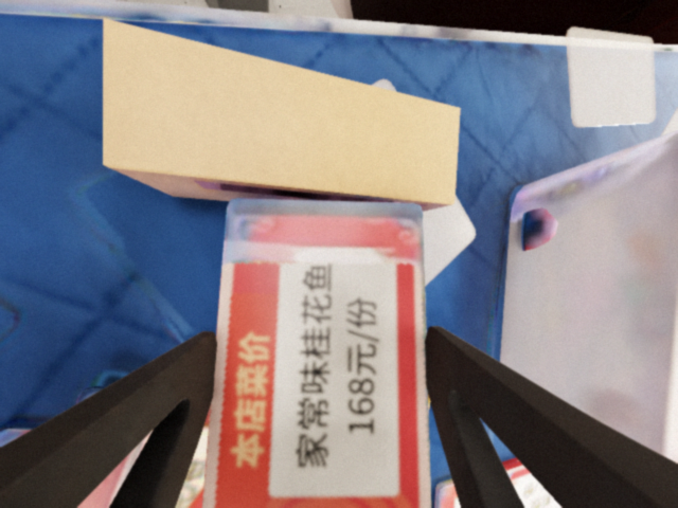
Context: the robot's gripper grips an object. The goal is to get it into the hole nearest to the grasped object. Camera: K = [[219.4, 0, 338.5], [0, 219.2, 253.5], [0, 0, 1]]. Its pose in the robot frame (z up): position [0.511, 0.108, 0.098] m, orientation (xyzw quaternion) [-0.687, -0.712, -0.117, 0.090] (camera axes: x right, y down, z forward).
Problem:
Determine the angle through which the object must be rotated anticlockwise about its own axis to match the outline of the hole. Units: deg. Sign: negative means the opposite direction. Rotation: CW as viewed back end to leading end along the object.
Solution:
-14
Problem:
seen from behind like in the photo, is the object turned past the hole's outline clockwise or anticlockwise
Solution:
anticlockwise
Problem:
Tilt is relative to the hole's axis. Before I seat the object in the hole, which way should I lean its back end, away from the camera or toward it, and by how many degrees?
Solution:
Away from the camera, by 9 degrees.
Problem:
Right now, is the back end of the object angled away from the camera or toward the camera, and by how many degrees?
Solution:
Toward the camera, 9 degrees
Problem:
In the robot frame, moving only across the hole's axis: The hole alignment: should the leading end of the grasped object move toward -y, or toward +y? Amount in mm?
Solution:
0.7 mm +y
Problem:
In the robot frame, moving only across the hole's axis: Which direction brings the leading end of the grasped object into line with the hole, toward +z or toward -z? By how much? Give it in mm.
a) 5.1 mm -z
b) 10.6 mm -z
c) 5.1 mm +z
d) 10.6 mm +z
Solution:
a
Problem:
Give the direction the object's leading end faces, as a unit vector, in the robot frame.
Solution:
[-0.99, 0.02, -0.15]
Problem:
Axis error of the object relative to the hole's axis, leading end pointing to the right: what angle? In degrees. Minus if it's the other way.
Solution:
-1
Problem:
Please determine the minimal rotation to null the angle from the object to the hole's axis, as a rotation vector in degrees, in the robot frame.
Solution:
[0, 9, 1]
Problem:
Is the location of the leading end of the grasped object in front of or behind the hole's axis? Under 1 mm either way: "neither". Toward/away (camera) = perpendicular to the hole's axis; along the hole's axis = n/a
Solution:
In front
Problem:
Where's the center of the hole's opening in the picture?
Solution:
[325, 197]
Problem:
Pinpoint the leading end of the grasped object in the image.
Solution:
[326, 201]
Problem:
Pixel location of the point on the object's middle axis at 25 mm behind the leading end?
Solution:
[324, 282]
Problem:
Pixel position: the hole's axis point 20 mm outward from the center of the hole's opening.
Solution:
[322, 256]
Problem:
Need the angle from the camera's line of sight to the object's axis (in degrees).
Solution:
70
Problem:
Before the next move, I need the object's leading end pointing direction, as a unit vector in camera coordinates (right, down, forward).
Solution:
[0.02, -0.99, 0.12]
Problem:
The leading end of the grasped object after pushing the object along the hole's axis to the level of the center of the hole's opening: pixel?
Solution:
[326, 193]
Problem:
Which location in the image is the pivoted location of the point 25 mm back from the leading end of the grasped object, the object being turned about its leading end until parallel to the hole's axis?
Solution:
[323, 281]
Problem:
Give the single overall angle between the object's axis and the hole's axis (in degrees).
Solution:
9
